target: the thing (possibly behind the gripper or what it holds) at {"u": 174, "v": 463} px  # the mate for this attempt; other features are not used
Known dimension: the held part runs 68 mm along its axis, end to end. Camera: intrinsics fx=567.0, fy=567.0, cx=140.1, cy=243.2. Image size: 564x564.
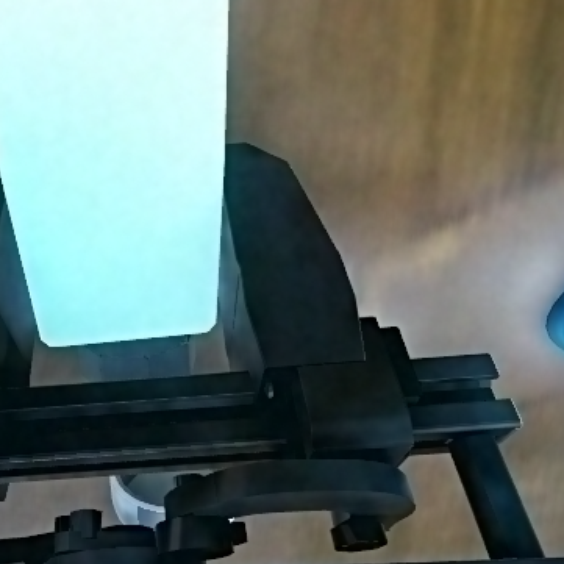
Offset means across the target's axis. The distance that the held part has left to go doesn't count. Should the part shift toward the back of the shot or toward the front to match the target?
Toward the back
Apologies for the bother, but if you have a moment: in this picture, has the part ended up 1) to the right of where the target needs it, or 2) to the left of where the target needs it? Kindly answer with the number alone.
2
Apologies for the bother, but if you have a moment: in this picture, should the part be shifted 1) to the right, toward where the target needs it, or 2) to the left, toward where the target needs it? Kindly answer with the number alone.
1
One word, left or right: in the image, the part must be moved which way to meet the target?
right
